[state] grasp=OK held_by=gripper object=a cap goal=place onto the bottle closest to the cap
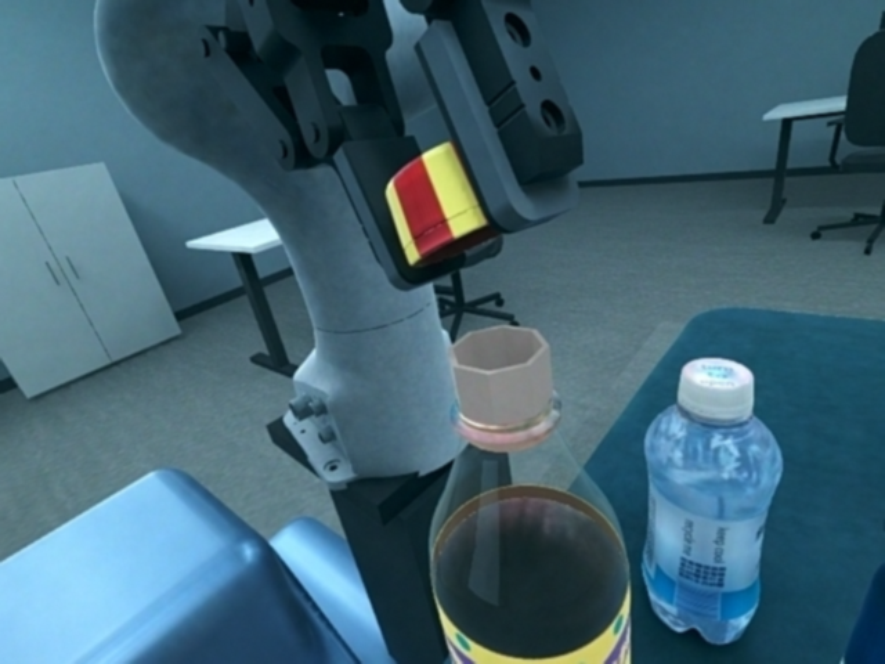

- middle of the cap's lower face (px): (475, 239)
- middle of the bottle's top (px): (496, 347)
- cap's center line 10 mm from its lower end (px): (457, 198)
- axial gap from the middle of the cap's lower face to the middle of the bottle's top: 28.8 mm
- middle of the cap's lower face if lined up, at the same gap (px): (481, 236)
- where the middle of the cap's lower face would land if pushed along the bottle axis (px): (491, 351)
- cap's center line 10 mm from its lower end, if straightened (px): (468, 194)

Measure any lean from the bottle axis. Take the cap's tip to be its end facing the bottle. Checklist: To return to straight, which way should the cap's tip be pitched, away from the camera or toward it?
The tip should be pitched 21° away from the camera.

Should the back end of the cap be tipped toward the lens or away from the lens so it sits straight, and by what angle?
Toward the lens, 21°

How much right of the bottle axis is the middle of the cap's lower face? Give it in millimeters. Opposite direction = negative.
-1.5

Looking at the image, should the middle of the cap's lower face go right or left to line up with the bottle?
right

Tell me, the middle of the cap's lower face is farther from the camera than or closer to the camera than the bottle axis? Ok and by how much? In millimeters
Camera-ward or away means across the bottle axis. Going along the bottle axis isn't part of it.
1.7 mm closer

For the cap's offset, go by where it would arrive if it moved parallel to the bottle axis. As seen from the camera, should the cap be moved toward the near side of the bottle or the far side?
far
